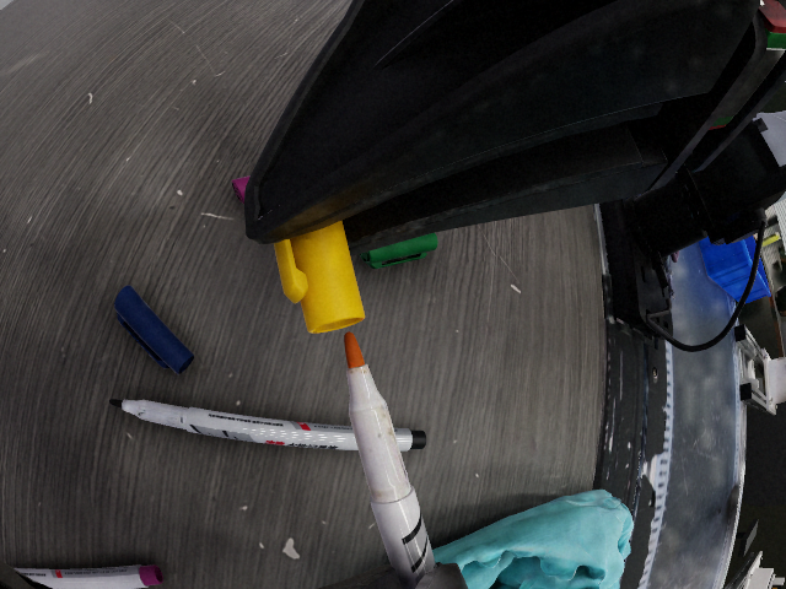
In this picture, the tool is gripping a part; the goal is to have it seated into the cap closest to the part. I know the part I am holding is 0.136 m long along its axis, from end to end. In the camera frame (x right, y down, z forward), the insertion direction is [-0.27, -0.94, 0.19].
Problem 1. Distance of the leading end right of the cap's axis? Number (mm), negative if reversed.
1.8

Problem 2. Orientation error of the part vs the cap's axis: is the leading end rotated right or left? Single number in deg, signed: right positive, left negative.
1

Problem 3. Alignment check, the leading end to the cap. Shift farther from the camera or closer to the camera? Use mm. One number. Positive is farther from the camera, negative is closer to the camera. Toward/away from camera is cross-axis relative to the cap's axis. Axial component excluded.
-8.4

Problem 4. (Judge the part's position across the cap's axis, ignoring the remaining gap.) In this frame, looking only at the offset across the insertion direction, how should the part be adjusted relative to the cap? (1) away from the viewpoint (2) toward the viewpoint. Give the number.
2

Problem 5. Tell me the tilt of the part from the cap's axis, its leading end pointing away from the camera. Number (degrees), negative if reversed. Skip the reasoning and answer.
-4

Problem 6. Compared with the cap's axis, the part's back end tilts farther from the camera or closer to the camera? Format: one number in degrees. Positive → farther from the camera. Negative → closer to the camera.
4
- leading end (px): (348, 331)
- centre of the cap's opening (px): (336, 325)
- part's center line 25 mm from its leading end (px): (378, 446)
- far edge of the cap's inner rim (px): (338, 328)
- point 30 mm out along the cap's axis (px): (381, 482)
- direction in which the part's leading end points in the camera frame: [-0.24, -0.96, 0.12]
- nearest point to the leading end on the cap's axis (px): (337, 328)
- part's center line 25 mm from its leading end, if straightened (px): (381, 448)
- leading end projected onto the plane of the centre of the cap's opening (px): (347, 329)
